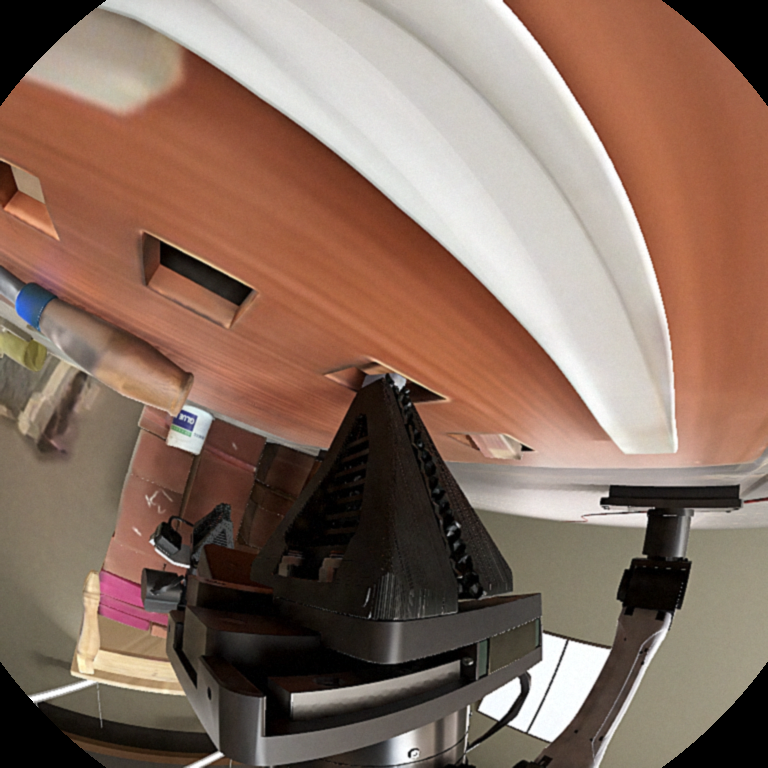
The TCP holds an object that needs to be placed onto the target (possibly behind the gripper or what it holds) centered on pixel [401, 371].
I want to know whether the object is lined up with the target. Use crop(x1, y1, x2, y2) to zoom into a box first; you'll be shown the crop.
crop(330, 280, 500, 450)
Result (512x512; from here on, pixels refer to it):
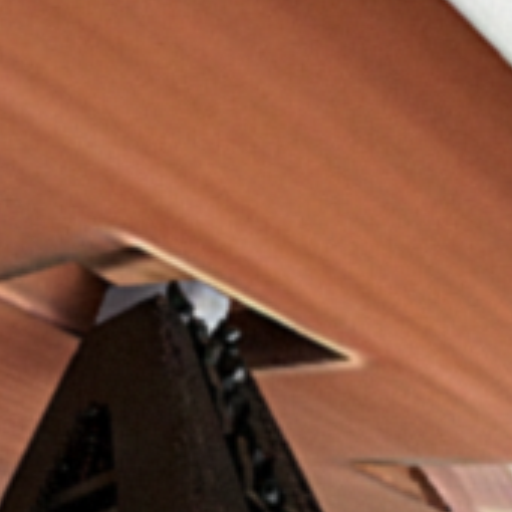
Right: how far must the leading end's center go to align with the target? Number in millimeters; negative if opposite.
4.8
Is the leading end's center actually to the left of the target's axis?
Yes
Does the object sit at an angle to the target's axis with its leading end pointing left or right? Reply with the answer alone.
Right
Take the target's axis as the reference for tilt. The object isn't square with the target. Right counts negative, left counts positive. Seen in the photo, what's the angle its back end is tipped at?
4°
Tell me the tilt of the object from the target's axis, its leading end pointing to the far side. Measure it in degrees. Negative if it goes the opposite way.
-4
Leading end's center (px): [169, 291]
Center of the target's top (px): [214, 274]
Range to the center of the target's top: 12.3 cm
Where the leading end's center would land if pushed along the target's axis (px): [177, 264]
